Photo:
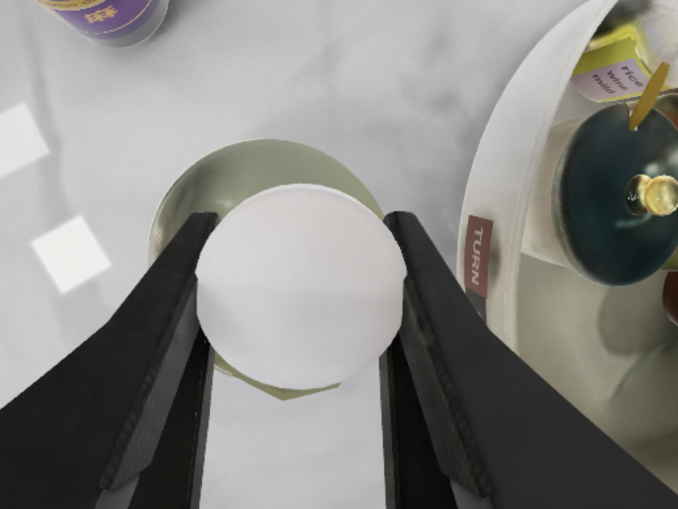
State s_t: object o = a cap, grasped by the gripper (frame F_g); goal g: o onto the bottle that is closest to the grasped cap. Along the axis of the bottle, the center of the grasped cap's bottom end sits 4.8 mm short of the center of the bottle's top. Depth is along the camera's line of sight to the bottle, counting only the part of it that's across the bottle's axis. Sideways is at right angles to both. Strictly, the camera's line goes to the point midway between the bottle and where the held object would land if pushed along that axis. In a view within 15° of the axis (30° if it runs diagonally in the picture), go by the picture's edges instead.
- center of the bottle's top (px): (294, 335)
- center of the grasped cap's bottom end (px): (300, 277)
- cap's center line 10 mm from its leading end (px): (301, 293)
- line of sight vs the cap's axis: 13.6°
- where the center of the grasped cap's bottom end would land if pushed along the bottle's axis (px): (297, 271)
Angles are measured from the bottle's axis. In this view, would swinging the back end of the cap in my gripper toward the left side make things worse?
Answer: Yes
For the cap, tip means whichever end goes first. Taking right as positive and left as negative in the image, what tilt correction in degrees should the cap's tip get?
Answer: -6.1°
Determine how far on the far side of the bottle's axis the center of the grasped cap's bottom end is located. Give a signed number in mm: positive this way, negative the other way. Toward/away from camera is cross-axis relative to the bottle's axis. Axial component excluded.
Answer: -11
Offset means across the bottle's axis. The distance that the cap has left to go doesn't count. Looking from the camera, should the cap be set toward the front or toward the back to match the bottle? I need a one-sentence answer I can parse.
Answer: It should be set toward the back.
